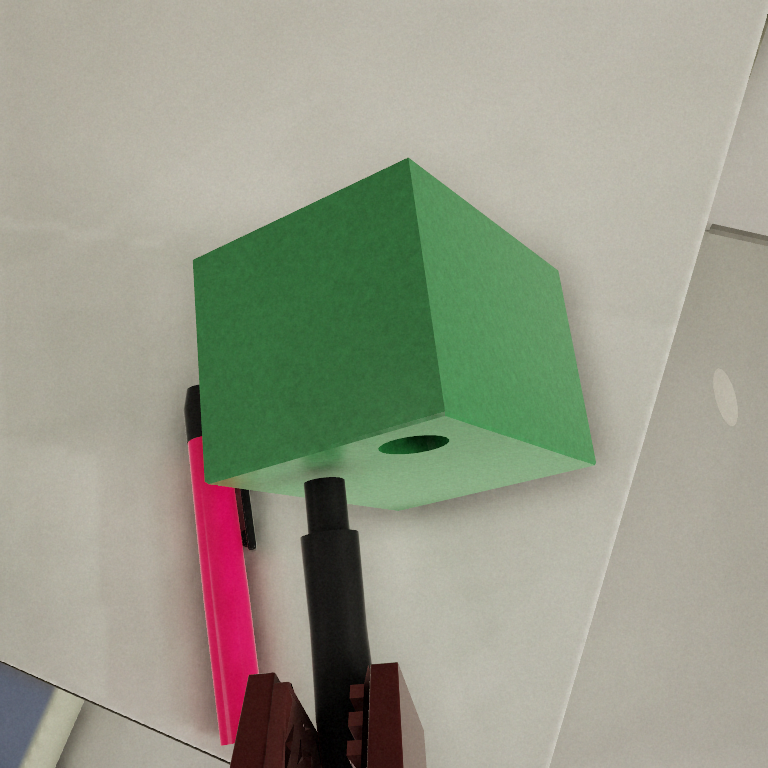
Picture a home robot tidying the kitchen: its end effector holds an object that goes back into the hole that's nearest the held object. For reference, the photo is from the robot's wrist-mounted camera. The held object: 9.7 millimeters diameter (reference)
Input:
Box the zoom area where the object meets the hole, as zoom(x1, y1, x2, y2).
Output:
zoom(70, 280, 470, 680)
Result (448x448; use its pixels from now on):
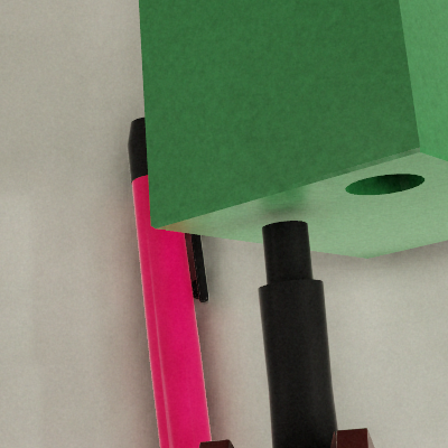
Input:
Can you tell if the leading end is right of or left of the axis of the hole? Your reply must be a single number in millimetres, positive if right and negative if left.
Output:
-15.2
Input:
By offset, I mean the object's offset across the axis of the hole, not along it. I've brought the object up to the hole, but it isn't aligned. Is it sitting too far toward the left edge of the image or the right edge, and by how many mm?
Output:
The left edge, 15.2 mm
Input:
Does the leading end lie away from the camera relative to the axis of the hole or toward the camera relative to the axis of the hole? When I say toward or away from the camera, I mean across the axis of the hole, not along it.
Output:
Away
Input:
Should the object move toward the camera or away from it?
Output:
toward
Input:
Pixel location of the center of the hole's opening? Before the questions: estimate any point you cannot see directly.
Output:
[385, 184]
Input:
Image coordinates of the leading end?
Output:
[284, 226]
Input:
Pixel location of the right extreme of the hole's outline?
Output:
[424, 180]
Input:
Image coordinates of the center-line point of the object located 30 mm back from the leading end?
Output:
[305, 434]
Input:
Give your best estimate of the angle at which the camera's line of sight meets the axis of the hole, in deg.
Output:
76 degrees
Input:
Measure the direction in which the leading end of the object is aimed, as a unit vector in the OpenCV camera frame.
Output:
[-0.12, -0.94, 0.32]
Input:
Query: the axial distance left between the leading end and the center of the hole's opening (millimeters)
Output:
2.1 mm
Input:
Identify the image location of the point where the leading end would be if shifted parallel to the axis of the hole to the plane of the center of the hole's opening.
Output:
[283, 212]
